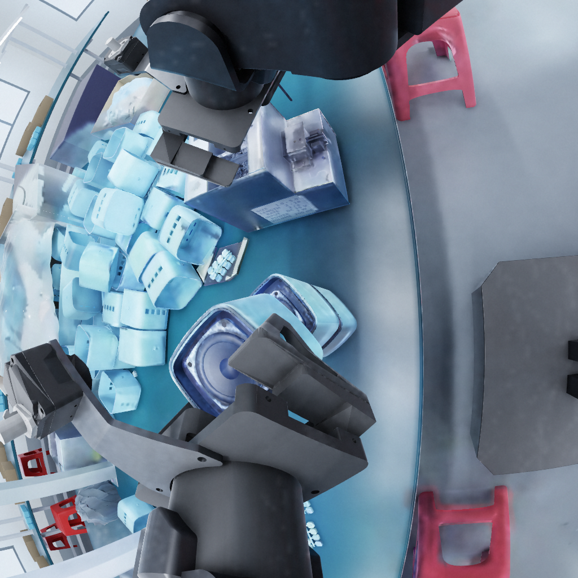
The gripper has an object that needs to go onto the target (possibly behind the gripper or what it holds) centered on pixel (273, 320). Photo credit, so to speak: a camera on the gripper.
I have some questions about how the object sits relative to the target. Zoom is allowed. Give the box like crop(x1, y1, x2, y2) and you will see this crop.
crop(120, 210, 400, 490)
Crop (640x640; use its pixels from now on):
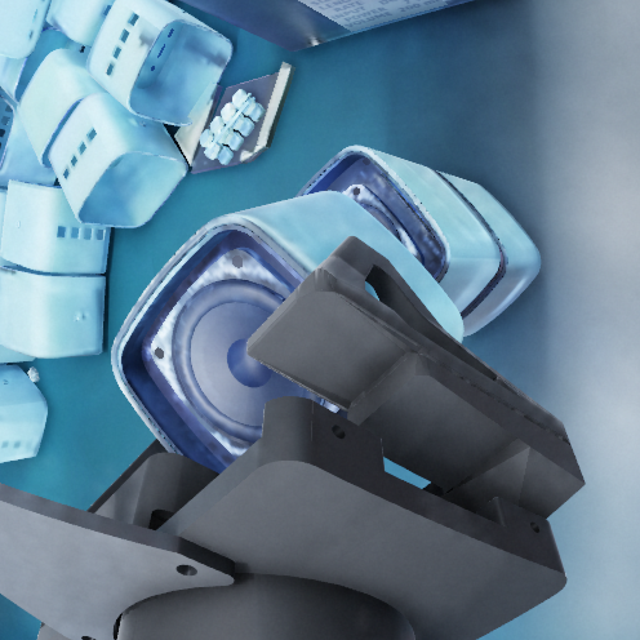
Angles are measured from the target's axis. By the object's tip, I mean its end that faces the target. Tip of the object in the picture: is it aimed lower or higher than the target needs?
higher
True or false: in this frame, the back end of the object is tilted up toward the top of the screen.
False
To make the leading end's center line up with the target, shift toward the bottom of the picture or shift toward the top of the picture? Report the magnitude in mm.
25.2 mm up
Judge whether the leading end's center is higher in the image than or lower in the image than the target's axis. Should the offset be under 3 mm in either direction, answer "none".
Lower
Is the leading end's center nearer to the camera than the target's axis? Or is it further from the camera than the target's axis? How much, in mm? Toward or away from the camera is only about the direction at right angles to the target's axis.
19.5 mm nearer
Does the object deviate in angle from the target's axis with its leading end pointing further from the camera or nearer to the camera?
Further
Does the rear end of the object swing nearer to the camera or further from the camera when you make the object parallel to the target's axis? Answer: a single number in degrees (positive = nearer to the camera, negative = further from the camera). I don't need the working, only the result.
-8
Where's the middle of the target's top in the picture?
(349, 253)
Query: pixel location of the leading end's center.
(335, 320)
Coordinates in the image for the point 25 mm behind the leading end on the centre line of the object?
(304, 342)
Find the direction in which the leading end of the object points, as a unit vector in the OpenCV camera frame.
[0.31, -0.08, 0.95]
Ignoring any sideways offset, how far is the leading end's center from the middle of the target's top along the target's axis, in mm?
44.2 mm
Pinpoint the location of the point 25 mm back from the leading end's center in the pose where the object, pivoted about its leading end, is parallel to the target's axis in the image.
(293, 325)
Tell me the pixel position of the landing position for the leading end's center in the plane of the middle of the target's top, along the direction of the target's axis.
(393, 313)
